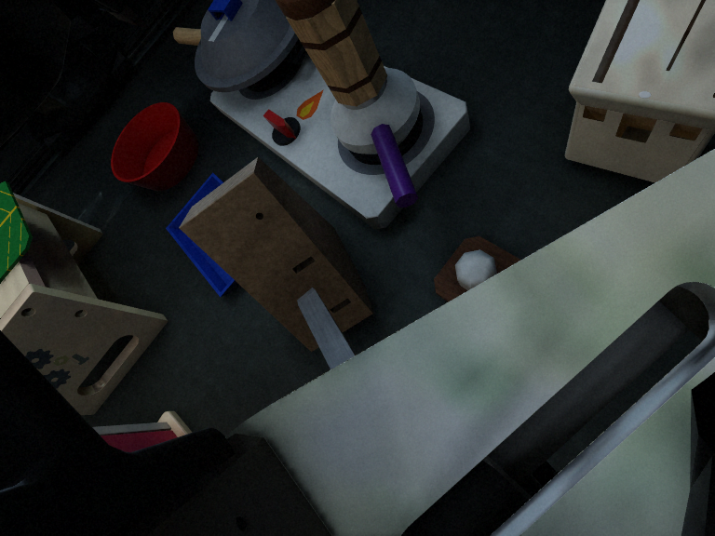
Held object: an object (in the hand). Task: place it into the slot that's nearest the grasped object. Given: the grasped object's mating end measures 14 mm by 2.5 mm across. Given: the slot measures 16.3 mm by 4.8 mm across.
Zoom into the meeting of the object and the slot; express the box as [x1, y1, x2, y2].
[240, 250, 370, 380]
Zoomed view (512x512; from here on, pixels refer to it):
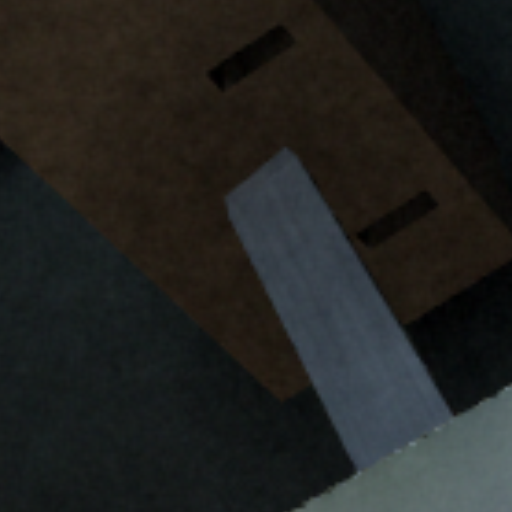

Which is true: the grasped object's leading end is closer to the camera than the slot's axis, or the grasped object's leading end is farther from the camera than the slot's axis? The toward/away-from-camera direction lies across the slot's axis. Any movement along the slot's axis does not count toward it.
farther

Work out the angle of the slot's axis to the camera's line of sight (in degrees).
30

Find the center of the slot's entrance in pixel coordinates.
(251, 57)

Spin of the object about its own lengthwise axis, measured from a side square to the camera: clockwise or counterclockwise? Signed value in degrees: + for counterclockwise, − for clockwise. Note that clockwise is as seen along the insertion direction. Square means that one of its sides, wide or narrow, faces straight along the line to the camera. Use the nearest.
14

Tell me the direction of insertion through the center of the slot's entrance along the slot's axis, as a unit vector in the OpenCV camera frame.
[-0.15, -0.50, 0.85]

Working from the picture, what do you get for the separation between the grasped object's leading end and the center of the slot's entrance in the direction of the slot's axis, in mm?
32.3

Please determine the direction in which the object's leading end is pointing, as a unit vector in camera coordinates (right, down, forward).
[-0.40, -0.46, 0.79]

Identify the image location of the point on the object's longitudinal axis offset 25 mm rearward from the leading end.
(307, 263)

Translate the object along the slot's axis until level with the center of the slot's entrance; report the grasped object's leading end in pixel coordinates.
(250, 69)

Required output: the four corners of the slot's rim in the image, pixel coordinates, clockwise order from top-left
(205, 73), (280, 22), (297, 41), (222, 92)

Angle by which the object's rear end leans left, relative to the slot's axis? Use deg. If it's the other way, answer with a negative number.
-15

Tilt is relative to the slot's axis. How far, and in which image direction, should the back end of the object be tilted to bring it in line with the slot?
15° to the left

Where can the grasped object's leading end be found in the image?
(257, 173)
